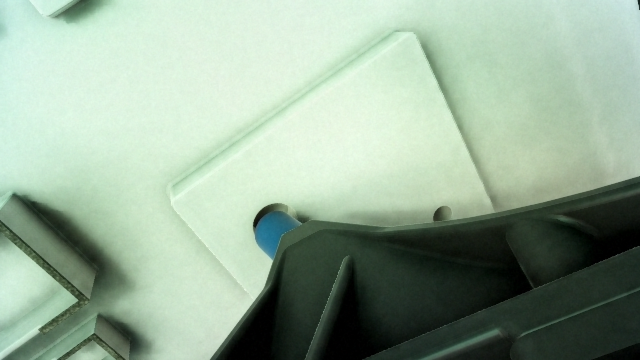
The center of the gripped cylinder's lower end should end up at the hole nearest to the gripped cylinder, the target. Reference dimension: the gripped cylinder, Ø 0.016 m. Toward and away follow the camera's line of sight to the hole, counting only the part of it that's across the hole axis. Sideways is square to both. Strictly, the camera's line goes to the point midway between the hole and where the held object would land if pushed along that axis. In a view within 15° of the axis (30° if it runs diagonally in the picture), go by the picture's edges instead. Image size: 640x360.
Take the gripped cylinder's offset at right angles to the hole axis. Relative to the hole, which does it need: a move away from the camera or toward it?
toward
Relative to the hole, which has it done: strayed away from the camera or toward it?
away
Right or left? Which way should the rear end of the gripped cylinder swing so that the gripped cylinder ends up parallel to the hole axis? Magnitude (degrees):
9° left
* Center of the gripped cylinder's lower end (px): (275, 231)
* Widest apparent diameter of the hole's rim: 45 px
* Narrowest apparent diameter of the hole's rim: 40 px
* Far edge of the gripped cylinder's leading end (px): (285, 248)
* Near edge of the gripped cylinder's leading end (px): (264, 214)
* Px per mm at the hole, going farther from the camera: 2.4
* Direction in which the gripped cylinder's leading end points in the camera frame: [-0.45, -0.19, 0.87]
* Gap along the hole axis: 3 mm
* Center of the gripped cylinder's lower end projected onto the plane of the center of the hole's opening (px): (273, 228)
